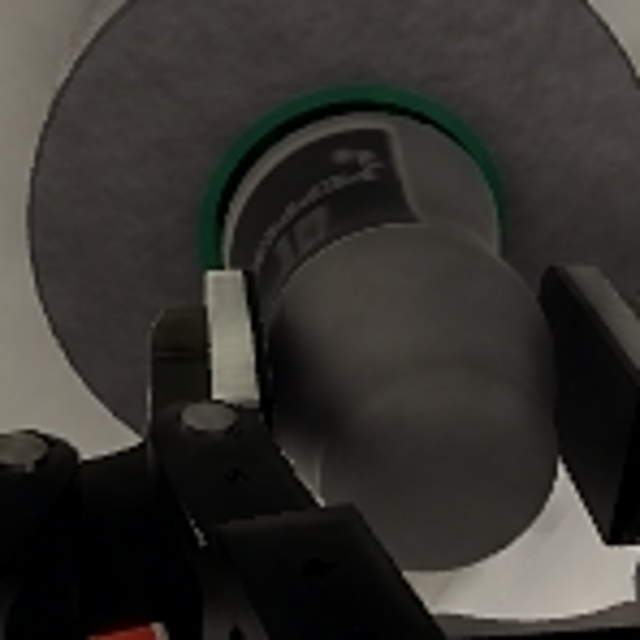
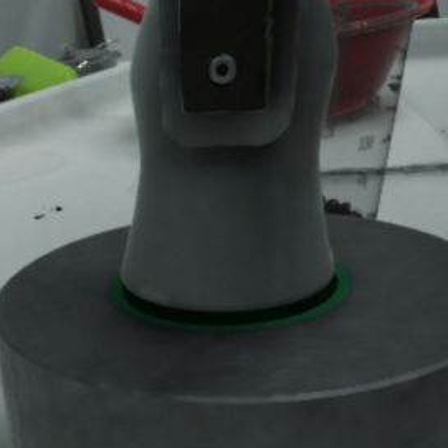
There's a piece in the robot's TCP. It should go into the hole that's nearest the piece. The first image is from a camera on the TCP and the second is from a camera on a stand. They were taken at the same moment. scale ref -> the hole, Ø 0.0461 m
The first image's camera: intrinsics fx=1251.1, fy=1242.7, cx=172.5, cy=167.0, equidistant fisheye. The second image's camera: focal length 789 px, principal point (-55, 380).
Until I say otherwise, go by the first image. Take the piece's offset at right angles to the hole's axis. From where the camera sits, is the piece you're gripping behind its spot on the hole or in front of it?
Behind
